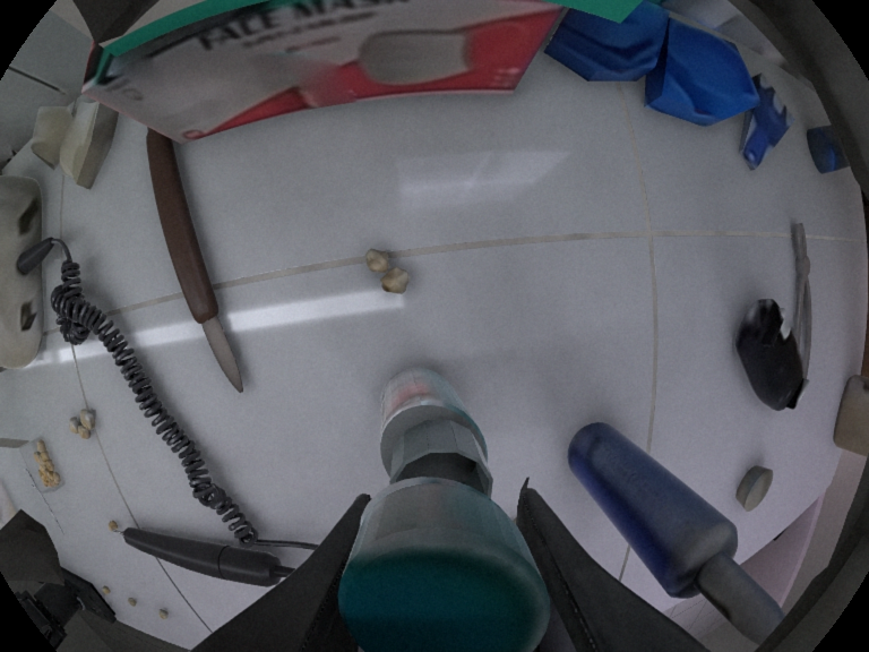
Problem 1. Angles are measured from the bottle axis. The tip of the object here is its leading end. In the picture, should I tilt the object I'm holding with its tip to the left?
Yes

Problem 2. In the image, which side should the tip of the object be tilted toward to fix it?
Left

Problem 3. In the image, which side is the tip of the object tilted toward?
Right

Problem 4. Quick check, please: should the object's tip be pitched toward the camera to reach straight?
Yes

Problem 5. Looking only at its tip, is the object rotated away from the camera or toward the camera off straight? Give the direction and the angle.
Away from the camera, 12°

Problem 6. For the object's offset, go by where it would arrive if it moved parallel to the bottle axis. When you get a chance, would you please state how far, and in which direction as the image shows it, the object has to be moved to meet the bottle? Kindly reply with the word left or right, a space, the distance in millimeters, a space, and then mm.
right 2.4 mm

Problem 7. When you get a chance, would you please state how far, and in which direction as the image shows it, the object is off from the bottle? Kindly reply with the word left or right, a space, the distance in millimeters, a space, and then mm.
left 2.4 mm

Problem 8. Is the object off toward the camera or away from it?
toward

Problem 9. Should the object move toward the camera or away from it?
away
